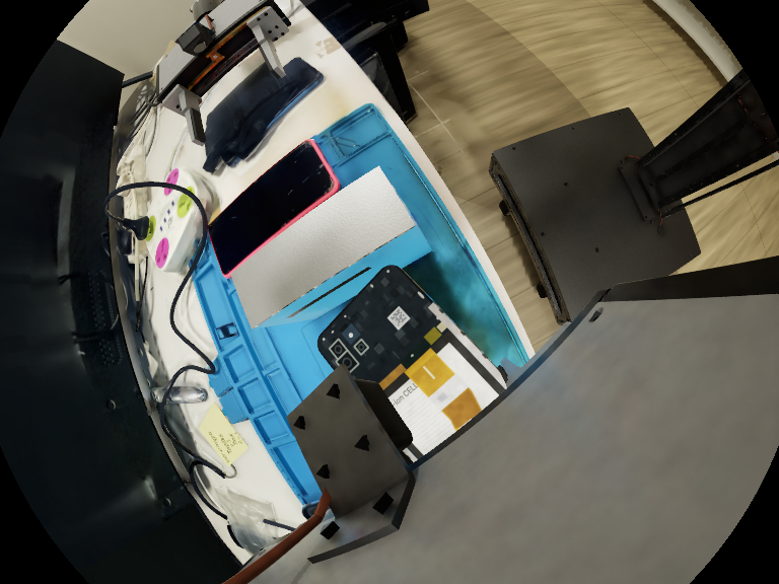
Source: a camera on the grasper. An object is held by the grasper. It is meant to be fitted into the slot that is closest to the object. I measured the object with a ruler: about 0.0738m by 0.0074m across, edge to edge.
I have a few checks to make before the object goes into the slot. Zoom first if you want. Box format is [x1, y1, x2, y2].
[160, 120, 540, 500]
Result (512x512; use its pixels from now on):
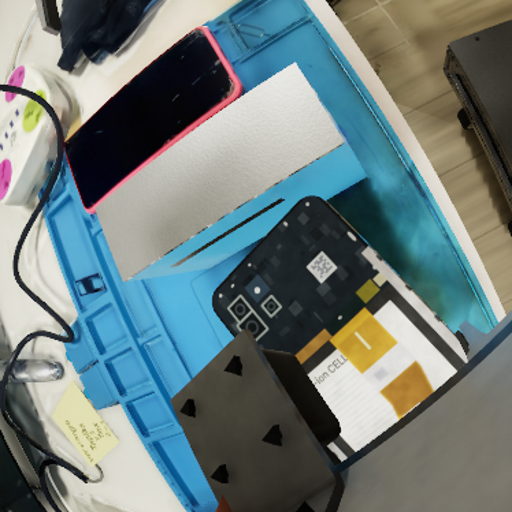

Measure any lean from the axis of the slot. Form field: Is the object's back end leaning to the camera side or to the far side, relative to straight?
The back end leans 14° to the camera side.

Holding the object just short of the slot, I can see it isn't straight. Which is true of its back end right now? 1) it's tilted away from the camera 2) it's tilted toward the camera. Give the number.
2

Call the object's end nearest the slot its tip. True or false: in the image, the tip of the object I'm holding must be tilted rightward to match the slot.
True

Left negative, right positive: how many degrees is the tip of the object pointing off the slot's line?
-12°

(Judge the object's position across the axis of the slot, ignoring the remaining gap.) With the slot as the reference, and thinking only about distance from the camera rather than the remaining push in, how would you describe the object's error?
Closer to the camera than the target

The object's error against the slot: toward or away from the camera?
Toward

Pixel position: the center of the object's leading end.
(258, 247)

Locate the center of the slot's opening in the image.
(224, 235)

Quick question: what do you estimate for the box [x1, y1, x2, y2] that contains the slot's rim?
[168, 198, 286, 267]

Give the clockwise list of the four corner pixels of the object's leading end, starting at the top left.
(304, 193), (309, 197), (217, 294), (209, 294)

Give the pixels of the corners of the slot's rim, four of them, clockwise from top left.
(168, 267), (280, 198), (286, 199), (177, 266)

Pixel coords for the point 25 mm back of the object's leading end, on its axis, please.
(292, 287)

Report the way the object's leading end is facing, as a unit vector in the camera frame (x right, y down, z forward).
[-0.65, -0.69, 0.31]

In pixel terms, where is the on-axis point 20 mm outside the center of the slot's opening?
(240, 268)

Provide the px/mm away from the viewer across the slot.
0.4

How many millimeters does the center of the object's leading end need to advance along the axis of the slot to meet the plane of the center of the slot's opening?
17.6 mm

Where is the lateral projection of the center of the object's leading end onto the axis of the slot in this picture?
(238, 264)

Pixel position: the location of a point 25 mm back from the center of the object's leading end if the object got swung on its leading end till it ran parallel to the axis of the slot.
(283, 295)
